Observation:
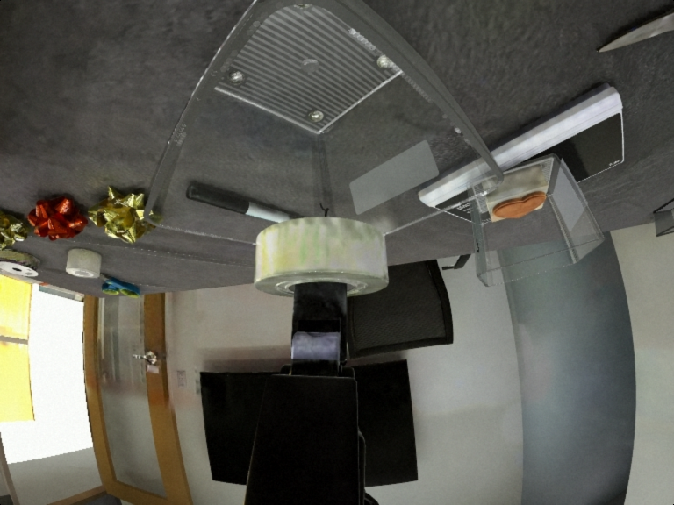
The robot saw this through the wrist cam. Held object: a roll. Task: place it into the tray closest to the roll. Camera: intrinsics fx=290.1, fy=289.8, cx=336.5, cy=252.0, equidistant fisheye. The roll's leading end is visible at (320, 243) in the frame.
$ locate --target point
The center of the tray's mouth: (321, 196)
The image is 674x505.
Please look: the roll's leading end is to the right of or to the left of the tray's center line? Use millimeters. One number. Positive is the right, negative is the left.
-1.8
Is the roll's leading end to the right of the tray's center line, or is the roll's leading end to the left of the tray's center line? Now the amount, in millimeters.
1.8 mm left
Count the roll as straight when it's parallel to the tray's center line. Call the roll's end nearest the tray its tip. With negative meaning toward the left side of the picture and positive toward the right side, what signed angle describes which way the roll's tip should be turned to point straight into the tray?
-4°
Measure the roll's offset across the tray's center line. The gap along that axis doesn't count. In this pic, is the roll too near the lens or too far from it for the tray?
Too far
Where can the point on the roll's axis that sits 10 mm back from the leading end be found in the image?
(321, 266)
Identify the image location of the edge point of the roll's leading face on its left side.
(257, 244)
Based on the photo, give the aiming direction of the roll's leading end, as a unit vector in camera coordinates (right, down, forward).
[-0.03, -0.95, 0.31]
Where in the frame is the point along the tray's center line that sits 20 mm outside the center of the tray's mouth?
(327, 253)
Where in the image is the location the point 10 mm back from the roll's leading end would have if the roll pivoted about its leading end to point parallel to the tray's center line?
(322, 266)
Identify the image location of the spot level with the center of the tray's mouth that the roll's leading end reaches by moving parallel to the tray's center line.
(319, 230)
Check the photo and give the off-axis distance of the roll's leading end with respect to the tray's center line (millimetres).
30.2
